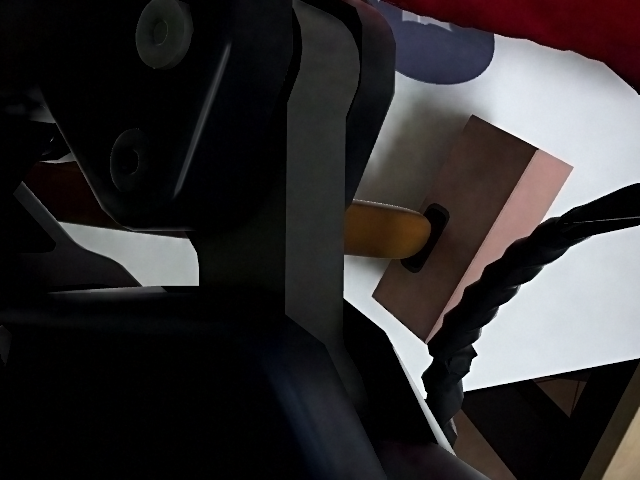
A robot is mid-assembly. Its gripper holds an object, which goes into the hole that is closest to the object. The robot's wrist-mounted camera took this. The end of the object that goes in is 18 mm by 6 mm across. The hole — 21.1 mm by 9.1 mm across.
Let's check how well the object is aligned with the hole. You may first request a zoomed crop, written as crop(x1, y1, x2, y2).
crop(320, 160, 490, 330)
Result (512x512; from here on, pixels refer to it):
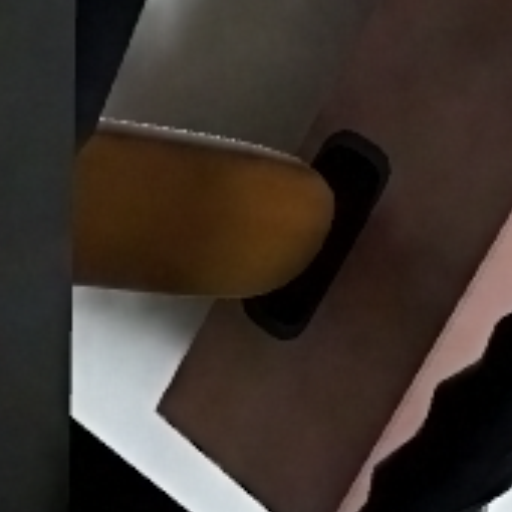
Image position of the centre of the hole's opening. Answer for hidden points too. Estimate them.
(314, 235)
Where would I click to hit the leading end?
(312, 235)
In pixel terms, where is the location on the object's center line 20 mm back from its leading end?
(196, 217)
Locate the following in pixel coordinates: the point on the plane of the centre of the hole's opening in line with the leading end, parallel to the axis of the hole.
(312, 235)
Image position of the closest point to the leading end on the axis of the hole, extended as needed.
(314, 235)
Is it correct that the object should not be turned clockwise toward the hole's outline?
Yes
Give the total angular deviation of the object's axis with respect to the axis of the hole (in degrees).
5
